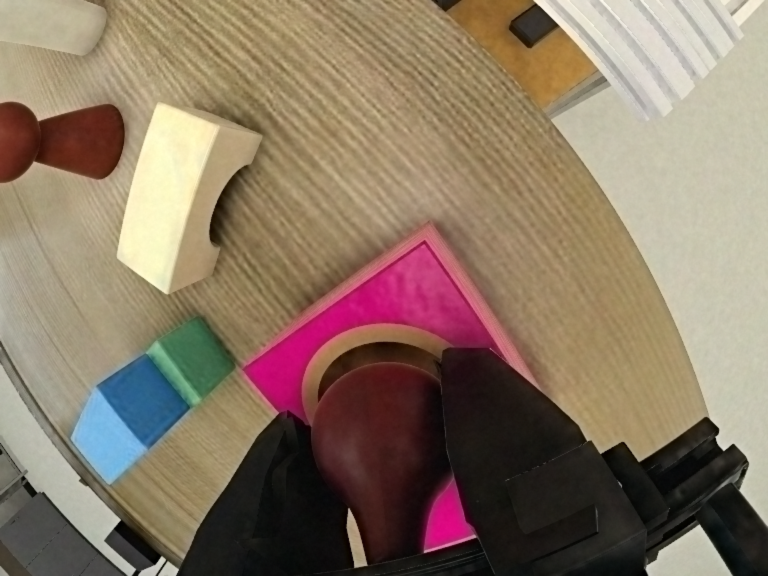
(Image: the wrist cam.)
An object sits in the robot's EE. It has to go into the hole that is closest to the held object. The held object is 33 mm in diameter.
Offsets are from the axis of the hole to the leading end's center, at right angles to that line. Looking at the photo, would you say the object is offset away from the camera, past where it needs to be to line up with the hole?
No
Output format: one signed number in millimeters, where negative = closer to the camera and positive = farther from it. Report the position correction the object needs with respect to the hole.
3.1
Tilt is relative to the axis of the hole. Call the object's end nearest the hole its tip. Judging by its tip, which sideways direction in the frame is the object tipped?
Left
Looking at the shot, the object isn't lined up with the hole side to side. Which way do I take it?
Right
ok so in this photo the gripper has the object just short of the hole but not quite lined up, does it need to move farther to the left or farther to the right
farther to the right
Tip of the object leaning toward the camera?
Yes
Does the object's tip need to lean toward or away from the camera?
It needs to lean away from the camera.
